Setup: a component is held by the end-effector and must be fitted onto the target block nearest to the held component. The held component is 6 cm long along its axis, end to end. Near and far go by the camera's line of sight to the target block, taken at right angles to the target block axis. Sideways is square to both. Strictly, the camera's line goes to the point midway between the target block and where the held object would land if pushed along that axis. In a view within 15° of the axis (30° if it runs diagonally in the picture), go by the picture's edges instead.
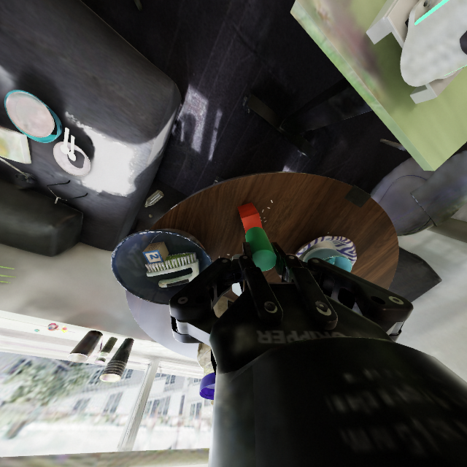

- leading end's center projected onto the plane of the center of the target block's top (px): (251, 227)

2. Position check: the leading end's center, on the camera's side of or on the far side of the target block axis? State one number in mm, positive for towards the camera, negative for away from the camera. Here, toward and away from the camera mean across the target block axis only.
-5

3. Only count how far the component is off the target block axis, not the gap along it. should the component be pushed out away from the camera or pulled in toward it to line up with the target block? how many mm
pulled in toward the camera, 5 mm

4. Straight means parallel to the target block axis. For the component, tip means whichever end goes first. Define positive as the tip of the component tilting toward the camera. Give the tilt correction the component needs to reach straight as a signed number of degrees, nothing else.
3.0

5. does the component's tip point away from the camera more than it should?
yes
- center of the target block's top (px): (252, 223)
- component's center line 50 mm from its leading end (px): (261, 256)
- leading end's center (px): (255, 235)
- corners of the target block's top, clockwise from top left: (241, 218), (259, 212), (262, 228), (245, 233)
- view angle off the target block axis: 26.6 deg
